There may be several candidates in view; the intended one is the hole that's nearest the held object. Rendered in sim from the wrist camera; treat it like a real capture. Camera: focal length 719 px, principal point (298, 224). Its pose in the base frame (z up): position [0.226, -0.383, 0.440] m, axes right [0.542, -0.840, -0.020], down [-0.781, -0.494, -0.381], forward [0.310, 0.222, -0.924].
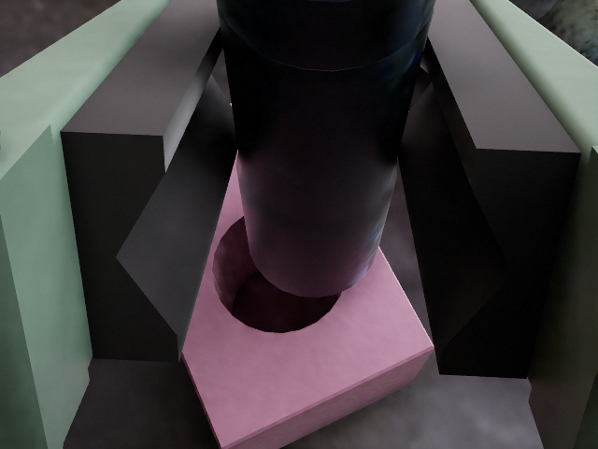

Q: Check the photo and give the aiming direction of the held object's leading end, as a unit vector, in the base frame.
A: [-0.04, 0.00, -1.00]
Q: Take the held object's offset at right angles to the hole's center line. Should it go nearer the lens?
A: Yes
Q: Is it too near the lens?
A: No
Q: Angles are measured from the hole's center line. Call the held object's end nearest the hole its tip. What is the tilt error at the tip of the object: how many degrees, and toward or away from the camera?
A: 2.1° toward the camera
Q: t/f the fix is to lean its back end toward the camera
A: true
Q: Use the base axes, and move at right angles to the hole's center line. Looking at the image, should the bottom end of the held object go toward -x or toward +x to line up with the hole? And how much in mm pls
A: -x, 7.1 mm
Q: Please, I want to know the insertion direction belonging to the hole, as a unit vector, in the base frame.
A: [0.00, 0.00, -1.00]
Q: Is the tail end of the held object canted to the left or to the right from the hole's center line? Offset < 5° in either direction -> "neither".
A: neither
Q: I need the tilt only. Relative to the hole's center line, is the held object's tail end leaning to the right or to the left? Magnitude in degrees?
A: right, 1.4°
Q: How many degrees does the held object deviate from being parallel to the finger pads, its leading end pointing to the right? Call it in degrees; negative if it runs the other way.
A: -0.1
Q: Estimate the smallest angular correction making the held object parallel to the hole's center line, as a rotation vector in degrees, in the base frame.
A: [0, -2, 0]
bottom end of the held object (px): (313, 238)
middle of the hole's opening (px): (279, 266)
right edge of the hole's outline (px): (346, 262)
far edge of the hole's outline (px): (275, 205)
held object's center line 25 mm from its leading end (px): (316, 171)
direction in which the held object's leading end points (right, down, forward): [0.00, 0.42, 0.91]
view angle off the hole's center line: 19.2°
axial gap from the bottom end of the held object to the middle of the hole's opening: 2.7 mm
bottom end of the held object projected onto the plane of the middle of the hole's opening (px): (313, 243)
